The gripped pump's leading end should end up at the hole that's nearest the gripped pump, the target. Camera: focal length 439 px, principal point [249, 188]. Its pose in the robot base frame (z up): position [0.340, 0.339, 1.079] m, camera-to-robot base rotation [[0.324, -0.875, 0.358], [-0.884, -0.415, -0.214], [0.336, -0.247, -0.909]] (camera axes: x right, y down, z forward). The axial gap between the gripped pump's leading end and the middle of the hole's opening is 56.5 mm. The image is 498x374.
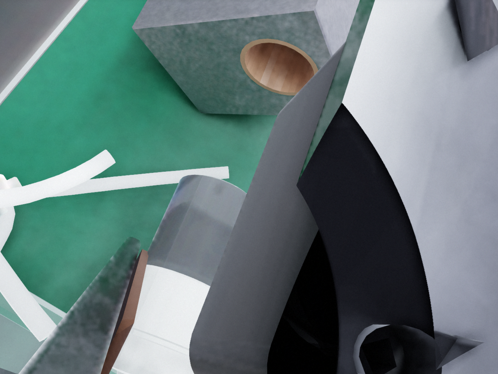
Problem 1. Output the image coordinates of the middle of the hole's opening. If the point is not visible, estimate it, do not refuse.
[278, 69]

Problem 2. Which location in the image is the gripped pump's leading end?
[221, 191]

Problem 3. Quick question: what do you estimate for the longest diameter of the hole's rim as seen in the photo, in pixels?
72 px

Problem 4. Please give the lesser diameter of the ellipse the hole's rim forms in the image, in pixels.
45 px

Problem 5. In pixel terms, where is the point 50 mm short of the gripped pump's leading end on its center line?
[150, 365]

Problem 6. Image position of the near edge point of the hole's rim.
[288, 46]

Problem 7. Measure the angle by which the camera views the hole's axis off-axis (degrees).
54°

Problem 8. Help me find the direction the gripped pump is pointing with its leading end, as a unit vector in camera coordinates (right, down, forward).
[0.32, -0.85, 0.42]

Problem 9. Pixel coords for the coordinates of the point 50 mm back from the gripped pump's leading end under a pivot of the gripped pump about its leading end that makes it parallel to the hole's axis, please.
[152, 365]

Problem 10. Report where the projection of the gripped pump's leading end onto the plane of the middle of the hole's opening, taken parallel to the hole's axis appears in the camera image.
[279, 44]

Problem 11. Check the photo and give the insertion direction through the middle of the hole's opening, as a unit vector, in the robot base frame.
[1.00, 0.00, 0.00]

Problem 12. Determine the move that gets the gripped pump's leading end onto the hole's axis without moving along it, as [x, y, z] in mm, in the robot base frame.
[0.0, -5.3, -11.9]

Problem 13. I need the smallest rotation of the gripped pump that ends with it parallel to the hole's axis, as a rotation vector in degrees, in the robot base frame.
[0, -4, 1]

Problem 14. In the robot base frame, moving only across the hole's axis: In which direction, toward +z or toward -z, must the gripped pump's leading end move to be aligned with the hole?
-z

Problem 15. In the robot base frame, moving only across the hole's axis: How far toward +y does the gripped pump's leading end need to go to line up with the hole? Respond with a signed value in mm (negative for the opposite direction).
-5

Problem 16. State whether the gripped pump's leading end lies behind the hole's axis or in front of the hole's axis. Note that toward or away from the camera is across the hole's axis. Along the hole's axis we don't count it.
in front

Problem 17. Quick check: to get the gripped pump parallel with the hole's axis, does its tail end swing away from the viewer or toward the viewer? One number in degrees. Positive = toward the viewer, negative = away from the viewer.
-4

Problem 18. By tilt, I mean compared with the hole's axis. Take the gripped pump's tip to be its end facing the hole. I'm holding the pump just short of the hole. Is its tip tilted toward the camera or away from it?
Away from the camera.
